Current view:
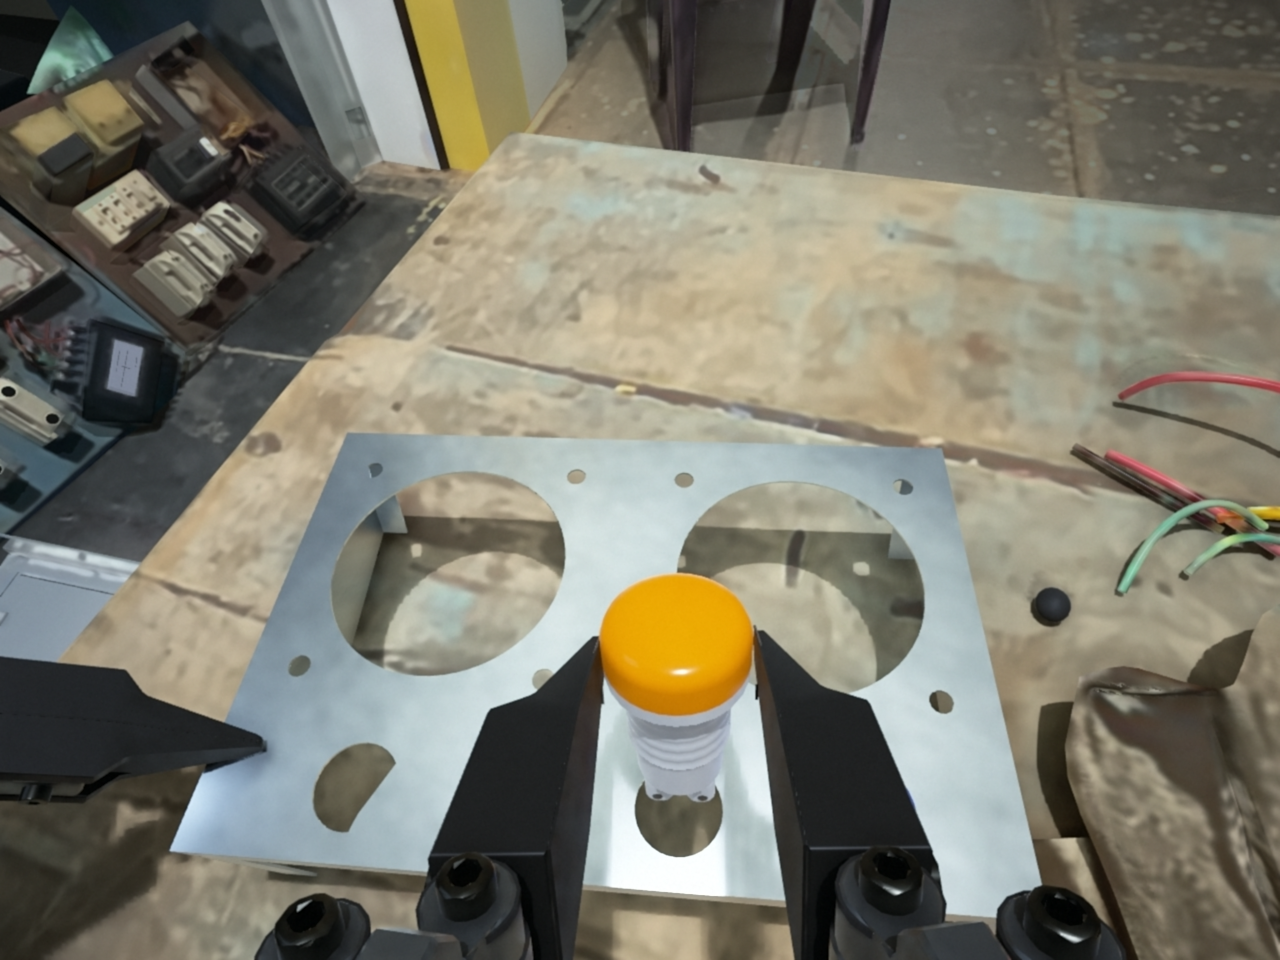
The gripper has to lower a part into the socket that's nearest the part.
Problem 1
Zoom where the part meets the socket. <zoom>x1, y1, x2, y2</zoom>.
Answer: <zoom>490, 590, 860, 960</zoom>
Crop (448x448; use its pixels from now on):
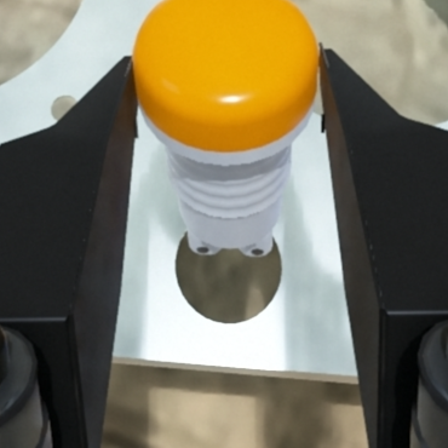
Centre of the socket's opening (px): [228, 264]
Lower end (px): [231, 229]
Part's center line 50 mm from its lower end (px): [224, 31]
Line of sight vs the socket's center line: 12°
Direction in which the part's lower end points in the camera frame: [0.05, 0.81, 0.58]
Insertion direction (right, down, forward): [0.05, 0.60, 0.80]

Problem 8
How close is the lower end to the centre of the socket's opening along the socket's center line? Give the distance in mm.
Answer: Hard to tell when looking along the axis: probably 22 to 42 mm. A side view would help.
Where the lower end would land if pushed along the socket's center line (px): [231, 263]
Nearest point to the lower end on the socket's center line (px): [227, 230]

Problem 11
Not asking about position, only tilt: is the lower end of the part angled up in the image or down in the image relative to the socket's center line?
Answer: Down

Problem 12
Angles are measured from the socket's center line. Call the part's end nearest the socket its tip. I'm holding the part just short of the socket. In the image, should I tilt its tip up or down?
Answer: Up

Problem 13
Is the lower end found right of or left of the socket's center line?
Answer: Right

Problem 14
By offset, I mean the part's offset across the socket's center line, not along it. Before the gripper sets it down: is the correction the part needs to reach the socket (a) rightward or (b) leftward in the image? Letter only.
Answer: b

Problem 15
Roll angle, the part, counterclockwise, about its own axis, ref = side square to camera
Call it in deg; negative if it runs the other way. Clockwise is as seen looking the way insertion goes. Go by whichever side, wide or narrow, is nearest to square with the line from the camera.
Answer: -3
